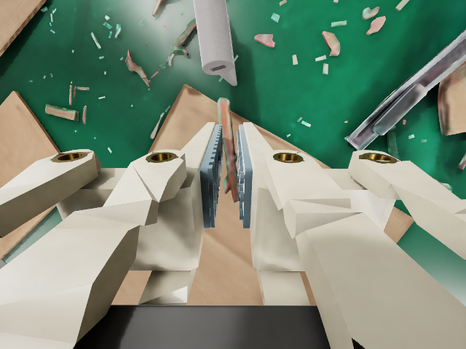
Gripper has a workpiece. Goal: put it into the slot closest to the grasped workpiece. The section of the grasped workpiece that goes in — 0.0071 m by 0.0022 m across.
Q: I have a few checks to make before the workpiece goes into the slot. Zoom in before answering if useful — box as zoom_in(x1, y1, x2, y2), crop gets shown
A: zoom_in(170, 40, 320, 190)
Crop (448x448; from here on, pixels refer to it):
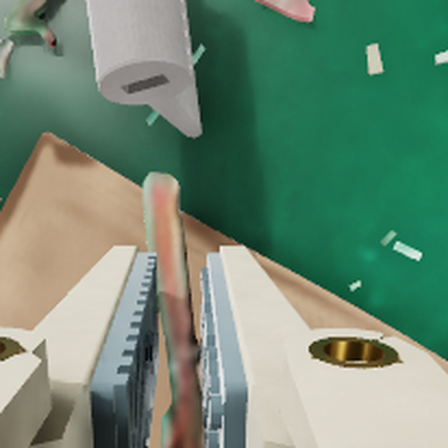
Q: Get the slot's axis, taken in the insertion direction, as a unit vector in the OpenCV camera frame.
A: [-0.13, -0.99, -0.06]
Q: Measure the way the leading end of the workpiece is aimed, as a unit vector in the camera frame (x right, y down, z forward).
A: [-0.12, -0.97, 0.20]
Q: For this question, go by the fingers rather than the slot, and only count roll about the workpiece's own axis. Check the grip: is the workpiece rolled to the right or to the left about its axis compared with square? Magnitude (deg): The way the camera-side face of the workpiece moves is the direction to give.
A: 10 deg left
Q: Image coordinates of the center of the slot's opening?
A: (145, 84)
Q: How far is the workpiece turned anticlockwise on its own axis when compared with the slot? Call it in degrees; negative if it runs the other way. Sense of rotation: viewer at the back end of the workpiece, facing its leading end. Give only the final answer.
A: -9
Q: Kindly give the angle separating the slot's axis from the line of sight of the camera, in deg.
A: 66
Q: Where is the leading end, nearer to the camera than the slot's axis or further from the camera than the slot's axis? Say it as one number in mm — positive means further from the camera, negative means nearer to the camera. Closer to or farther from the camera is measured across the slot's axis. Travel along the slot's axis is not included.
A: -4
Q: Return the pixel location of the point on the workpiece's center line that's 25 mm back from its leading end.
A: (173, 300)
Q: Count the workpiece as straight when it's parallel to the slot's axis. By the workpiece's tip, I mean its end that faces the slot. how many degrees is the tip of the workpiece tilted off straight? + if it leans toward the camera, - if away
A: -15°
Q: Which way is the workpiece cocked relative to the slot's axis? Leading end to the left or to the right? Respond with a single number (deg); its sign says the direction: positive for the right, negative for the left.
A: 0
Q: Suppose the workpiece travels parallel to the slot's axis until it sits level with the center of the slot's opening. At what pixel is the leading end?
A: (145, 75)
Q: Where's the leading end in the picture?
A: (157, 173)
